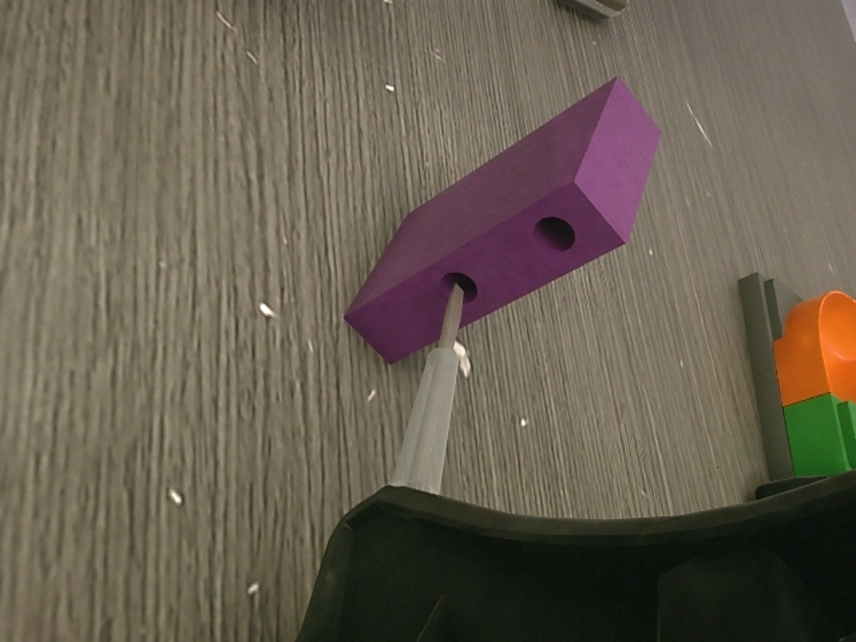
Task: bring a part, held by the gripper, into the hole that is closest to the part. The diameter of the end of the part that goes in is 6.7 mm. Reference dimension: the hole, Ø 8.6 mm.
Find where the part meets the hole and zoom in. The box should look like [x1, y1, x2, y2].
[360, 240, 520, 400]
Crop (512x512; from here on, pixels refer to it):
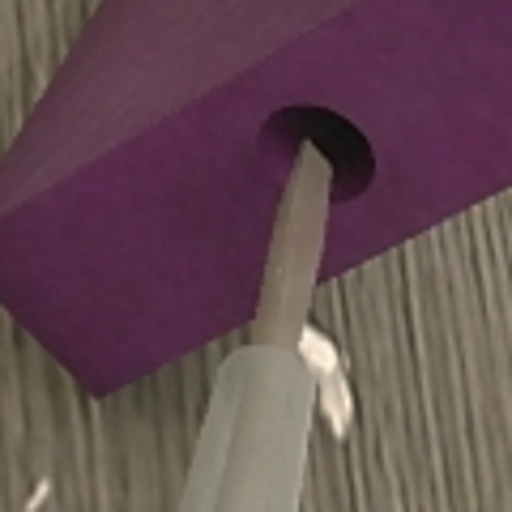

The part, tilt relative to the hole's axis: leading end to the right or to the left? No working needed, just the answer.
Left

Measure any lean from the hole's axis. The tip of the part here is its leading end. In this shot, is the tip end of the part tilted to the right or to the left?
It's tilted to the left.

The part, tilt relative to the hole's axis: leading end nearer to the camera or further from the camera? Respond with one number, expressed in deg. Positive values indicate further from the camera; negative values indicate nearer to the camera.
5

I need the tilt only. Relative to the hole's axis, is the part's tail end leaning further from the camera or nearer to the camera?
Nearer

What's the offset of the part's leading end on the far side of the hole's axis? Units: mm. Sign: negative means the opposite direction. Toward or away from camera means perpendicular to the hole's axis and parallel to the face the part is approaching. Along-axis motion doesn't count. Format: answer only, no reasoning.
-2.0

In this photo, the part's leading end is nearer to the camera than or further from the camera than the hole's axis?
Nearer

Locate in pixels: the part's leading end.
[316, 154]

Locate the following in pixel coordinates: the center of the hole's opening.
[316, 154]

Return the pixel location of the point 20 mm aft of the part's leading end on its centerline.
[274, 346]

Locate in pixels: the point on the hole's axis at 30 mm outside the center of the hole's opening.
[169, 446]
